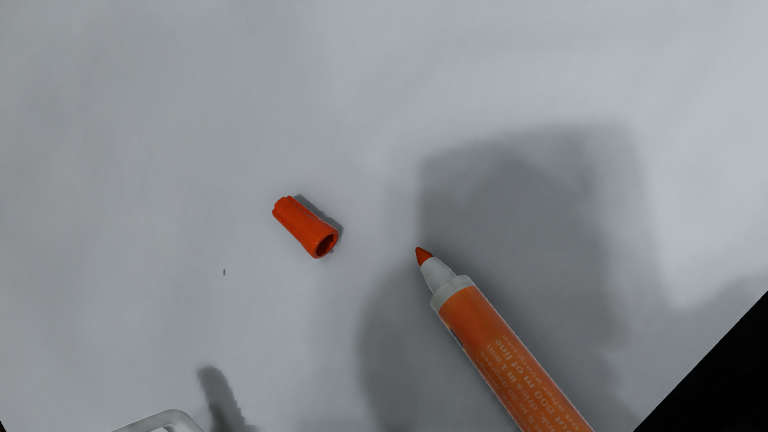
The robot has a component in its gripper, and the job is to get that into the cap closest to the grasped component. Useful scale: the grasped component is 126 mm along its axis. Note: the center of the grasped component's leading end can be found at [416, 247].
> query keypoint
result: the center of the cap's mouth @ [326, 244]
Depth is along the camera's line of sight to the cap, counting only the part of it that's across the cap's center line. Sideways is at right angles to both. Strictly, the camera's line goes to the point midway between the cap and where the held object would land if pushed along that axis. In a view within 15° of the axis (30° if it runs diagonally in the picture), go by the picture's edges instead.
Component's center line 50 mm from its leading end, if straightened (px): [529, 338]

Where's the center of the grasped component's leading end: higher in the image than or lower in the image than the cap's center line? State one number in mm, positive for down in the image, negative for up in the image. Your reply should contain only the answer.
-22

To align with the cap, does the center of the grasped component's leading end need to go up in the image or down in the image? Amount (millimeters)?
Down, 22 mm
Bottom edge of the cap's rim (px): [317, 255]
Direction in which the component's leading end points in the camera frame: [-0.49, -0.65, 0.58]
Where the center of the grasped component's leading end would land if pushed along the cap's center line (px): [357, 200]
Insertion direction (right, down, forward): [-0.73, -0.58, 0.37]
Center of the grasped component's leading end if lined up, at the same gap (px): [382, 294]

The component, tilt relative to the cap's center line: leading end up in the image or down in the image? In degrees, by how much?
Up, 13 deg

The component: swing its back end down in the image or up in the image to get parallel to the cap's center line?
Up

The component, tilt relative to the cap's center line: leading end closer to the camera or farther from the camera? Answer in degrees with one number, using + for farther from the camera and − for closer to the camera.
13

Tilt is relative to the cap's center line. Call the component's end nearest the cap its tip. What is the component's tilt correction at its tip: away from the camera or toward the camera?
The tip needs 13° toward the camera.
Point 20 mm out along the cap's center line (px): [361, 275]
